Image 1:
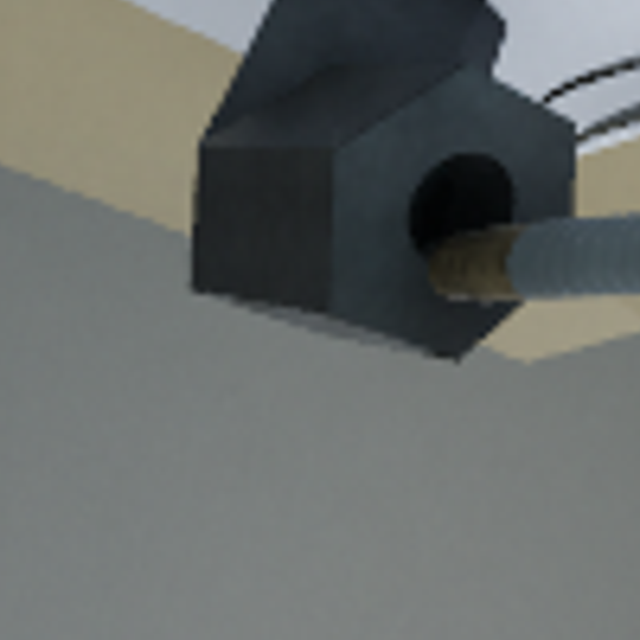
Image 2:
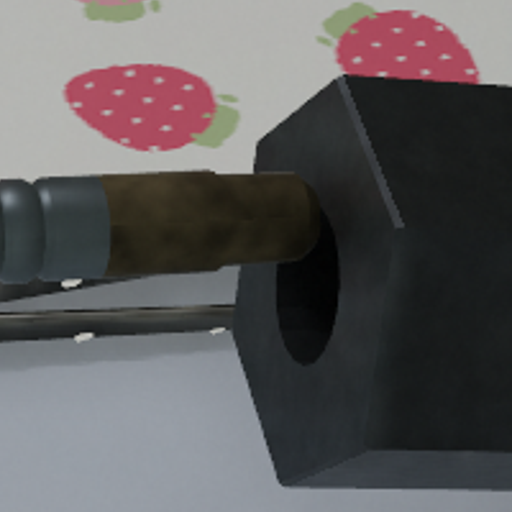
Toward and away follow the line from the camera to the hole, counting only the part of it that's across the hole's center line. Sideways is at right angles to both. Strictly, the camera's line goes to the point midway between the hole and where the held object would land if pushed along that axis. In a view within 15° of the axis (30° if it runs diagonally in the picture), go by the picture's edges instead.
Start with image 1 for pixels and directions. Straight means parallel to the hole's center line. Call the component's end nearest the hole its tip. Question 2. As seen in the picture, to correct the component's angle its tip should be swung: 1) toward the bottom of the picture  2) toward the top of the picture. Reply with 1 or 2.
2

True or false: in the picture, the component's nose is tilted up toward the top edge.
False

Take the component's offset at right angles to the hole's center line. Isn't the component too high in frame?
No
